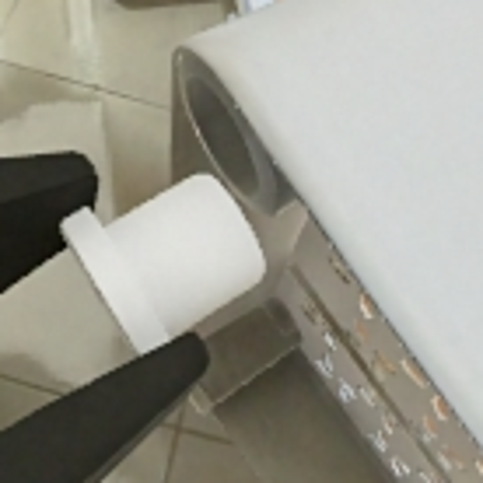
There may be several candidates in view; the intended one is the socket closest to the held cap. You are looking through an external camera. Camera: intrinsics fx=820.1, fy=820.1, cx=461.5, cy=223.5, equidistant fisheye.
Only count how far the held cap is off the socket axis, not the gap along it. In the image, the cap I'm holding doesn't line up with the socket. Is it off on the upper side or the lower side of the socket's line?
lower
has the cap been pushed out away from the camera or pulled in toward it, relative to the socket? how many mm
pushed out away from the camera, 3.3 mm
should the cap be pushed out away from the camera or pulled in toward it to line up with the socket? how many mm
pulled in toward the camera, 3.3 mm
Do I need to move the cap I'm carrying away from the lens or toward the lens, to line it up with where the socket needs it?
I need to move it toward the lens.
